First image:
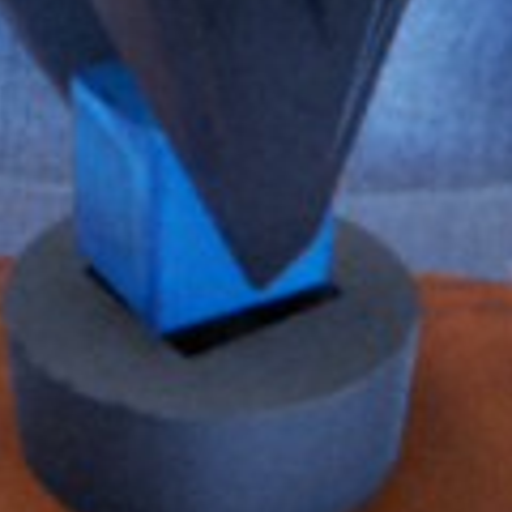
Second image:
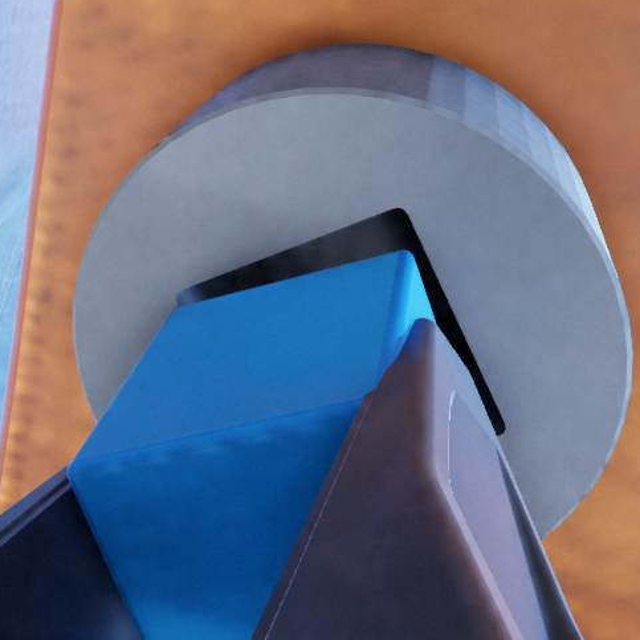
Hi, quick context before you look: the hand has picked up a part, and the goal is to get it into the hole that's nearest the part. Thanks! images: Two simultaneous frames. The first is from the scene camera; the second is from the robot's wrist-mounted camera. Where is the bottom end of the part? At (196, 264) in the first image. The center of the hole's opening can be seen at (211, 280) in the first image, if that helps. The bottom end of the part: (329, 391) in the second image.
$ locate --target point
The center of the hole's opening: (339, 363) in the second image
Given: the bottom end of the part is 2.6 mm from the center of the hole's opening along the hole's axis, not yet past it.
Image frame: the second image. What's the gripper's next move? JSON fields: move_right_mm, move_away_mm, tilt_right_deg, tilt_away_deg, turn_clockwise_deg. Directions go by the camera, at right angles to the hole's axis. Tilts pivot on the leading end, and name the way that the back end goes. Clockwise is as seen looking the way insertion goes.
{"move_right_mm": 0.3, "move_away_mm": -2.3, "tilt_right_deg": 0, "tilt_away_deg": 0, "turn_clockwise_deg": -6}

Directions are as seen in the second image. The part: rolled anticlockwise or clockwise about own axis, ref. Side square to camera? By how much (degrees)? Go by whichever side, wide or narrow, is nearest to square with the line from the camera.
32 degrees anticlockwise

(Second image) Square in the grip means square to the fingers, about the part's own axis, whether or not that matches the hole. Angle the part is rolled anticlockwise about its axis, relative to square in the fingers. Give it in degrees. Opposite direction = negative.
-5
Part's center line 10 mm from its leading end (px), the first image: (197, 206)
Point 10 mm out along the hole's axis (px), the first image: (212, 223)
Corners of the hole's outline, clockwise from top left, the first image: (79, 267), (230, 217), (347, 293), (186, 360)
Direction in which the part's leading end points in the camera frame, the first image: [-0.07, 0.86, 0.50]
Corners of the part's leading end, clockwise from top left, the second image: (169, 306), (411, 244), (489, 476), (257, 521)
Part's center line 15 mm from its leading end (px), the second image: (307, 475)
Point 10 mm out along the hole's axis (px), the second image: (326, 412)
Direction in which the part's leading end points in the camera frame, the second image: [0.15, -0.28, 0.95]
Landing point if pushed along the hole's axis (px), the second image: (332, 379)
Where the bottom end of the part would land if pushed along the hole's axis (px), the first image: (196, 279)

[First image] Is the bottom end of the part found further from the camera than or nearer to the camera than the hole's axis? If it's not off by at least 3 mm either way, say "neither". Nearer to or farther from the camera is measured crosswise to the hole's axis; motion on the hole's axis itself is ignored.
neither
